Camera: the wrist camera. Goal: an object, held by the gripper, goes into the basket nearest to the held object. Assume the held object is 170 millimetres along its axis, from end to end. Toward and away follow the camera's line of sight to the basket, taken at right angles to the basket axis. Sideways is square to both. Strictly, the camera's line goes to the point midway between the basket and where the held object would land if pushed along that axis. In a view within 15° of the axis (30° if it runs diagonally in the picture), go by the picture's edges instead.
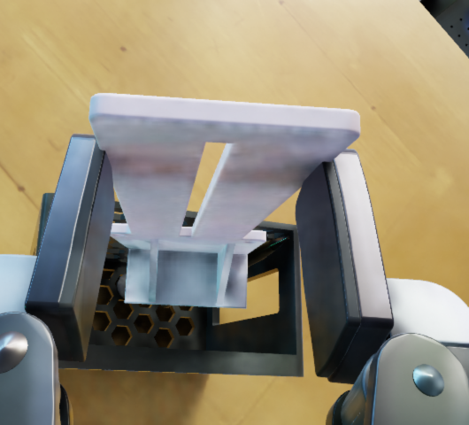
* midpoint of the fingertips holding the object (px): [210, 172]

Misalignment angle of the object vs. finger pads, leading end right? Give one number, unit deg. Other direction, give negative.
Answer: -1
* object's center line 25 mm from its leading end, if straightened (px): [205, 264]
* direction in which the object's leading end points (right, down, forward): [-0.05, 0.20, 0.98]
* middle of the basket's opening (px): [180, 280]
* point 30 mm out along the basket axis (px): [201, 269]

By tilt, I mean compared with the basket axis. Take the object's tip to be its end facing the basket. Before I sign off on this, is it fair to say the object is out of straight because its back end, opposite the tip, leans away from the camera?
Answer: No

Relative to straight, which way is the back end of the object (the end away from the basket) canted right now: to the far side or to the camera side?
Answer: Camera side
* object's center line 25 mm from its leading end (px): [190, 269]
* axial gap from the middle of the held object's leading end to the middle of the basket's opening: 10.5 mm
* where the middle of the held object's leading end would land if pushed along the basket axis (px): [179, 278]
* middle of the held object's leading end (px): [186, 274]
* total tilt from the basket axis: 16°
